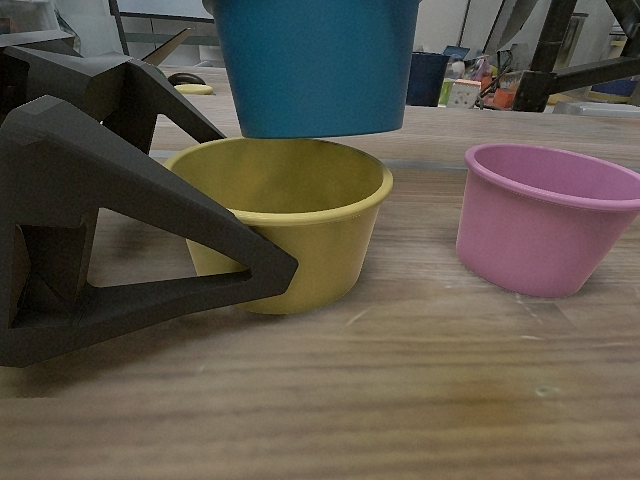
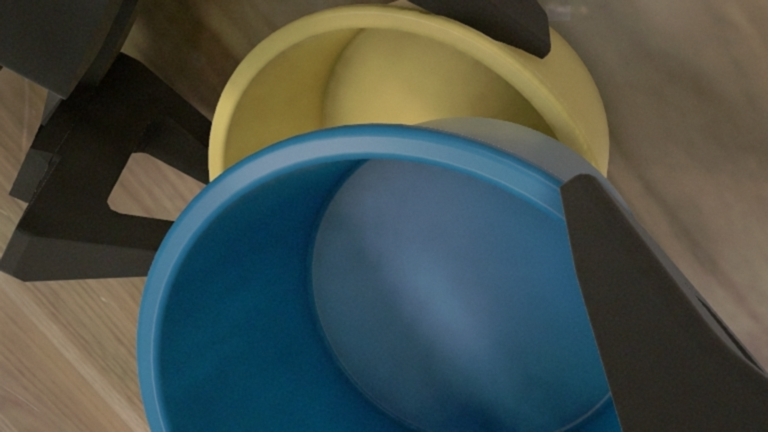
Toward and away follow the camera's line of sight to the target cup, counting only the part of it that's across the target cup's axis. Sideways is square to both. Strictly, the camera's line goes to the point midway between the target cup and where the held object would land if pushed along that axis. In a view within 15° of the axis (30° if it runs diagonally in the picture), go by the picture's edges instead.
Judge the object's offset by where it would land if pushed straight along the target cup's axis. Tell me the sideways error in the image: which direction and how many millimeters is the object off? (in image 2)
Right, 20.8 mm
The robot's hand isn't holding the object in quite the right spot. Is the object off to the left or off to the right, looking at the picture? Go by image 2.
It's off to the right.
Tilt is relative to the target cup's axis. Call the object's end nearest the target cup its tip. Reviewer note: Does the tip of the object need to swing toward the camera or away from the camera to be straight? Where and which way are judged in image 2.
The tip needs to swing 12° toward the camera.
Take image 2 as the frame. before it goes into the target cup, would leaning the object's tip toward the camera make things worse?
no
